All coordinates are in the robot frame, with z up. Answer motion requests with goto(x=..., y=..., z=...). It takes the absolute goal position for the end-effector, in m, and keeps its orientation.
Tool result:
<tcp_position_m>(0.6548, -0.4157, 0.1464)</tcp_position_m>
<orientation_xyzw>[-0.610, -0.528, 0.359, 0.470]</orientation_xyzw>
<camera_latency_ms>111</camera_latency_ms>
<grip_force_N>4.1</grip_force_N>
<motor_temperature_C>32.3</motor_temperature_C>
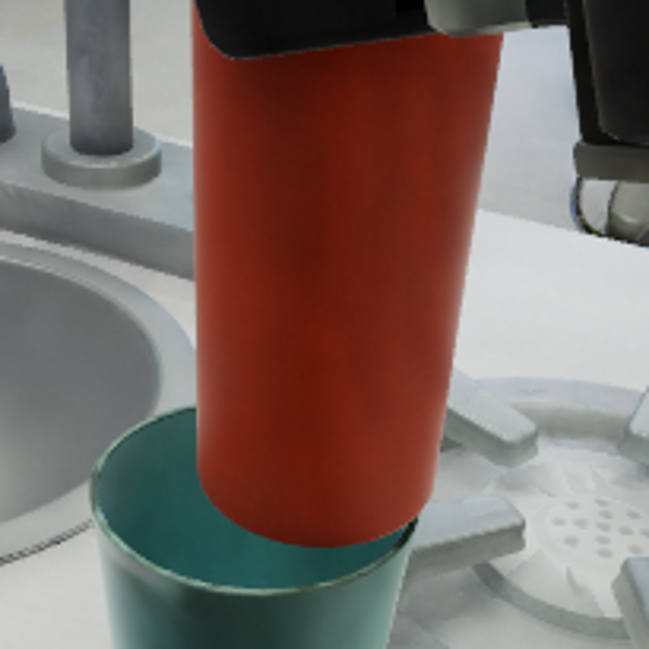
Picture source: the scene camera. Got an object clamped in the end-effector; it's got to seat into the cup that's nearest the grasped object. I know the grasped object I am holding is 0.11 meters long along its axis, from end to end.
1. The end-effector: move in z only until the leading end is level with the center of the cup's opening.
goto(x=0.6548, y=-0.4157, z=0.1444)
